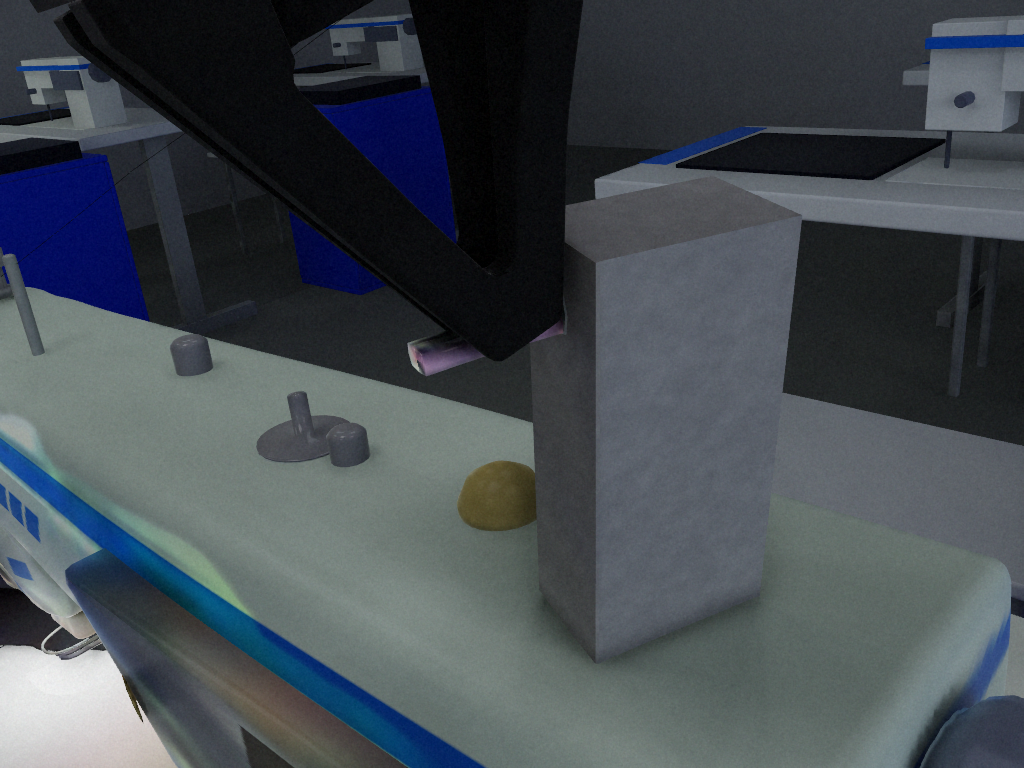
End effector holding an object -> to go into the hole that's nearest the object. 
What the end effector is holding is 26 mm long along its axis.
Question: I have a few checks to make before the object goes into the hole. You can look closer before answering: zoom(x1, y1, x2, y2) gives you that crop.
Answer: zoom(360, 170, 650, 460)
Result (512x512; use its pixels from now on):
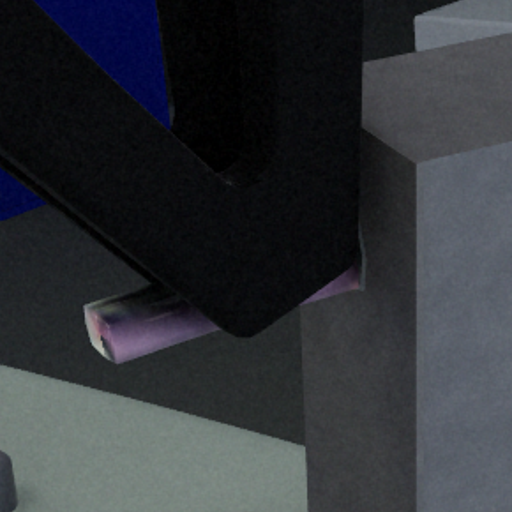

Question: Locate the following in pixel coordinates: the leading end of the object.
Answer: [344, 258]

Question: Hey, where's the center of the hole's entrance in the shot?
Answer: [337, 243]

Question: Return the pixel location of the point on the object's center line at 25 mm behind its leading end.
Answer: [108, 331]

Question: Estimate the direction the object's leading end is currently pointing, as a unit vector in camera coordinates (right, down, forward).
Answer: [0.90, -0.30, 0.33]

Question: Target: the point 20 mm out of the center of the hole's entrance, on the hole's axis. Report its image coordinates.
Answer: [152, 288]

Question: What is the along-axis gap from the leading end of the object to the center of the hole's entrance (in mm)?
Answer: 1 mm

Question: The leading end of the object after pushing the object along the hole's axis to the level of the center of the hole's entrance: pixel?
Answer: [352, 256]

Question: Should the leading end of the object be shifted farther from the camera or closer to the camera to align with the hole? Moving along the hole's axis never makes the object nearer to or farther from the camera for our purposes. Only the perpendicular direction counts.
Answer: farther
